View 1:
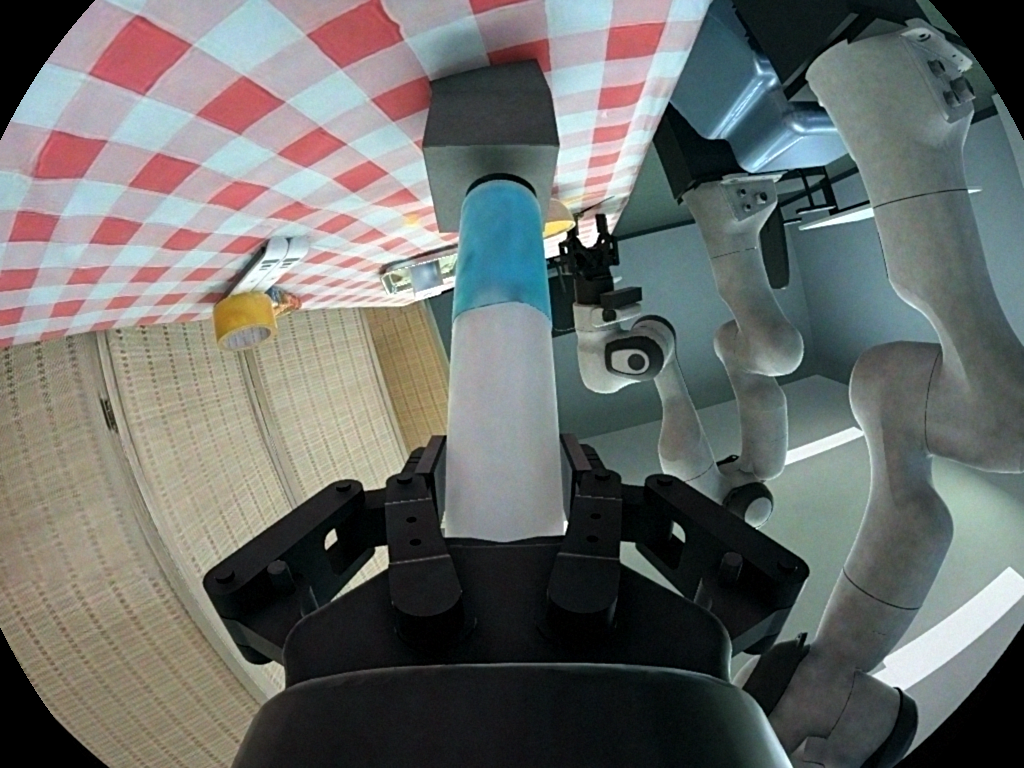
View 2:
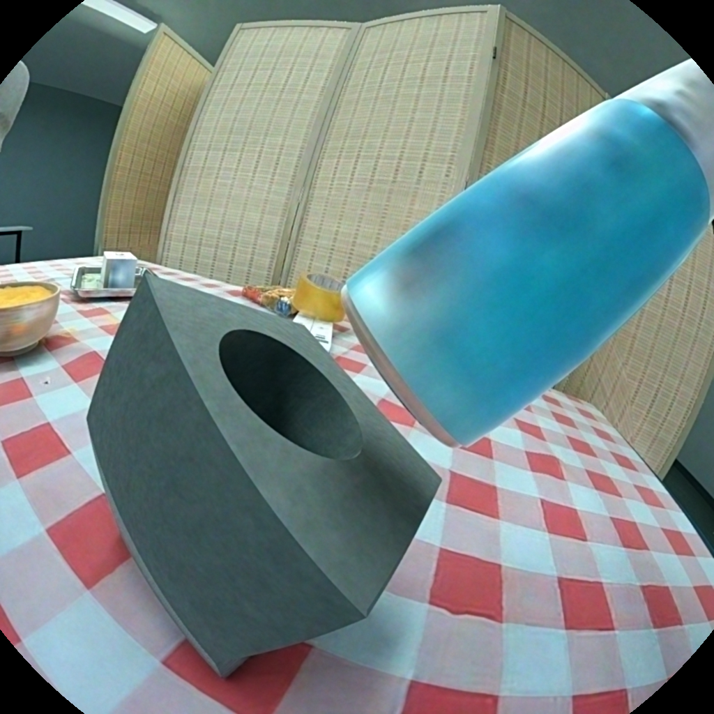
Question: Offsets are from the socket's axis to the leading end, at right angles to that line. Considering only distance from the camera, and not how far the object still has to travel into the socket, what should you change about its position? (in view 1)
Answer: Move it farther from the camera
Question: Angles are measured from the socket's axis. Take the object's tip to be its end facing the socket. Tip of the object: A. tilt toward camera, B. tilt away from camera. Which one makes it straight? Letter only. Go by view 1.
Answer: A
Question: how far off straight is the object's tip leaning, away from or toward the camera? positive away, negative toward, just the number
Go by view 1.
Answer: +10°
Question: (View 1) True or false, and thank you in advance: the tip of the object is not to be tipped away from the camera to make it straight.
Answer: True
